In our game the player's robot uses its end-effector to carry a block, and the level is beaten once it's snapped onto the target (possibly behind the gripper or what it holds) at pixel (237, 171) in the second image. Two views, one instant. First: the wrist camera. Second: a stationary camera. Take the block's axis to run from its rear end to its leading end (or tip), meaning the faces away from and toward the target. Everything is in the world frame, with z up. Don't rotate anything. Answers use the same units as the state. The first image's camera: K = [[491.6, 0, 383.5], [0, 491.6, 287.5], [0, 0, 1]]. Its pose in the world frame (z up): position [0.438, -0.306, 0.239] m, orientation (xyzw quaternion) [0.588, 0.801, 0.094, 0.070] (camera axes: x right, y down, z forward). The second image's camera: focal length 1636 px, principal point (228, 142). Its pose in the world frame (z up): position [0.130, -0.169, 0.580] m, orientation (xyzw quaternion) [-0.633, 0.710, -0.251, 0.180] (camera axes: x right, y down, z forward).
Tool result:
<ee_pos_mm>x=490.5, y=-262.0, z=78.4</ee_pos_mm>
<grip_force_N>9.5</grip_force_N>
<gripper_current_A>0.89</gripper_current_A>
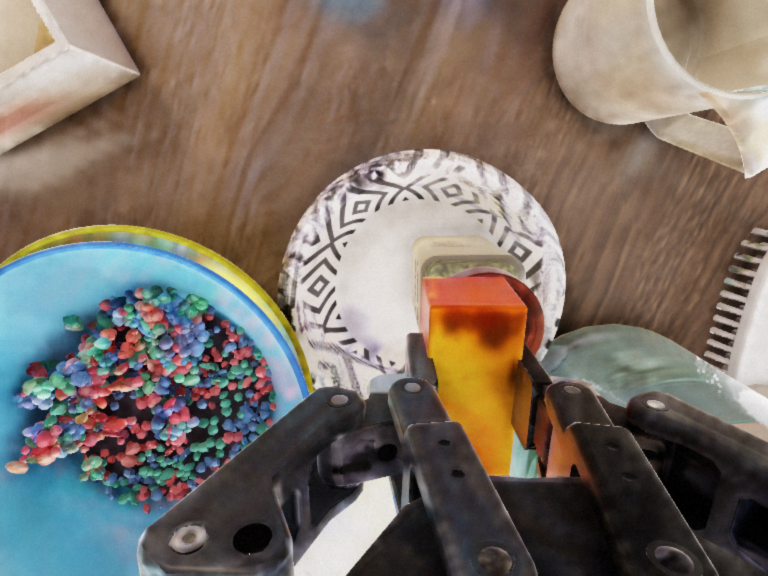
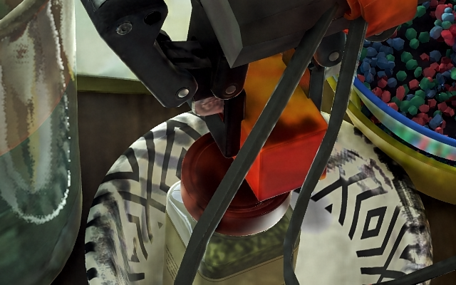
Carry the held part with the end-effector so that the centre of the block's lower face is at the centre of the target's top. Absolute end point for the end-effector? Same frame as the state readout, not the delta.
x=480.6, y=-252.8, z=70.2

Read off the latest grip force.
9.5 N
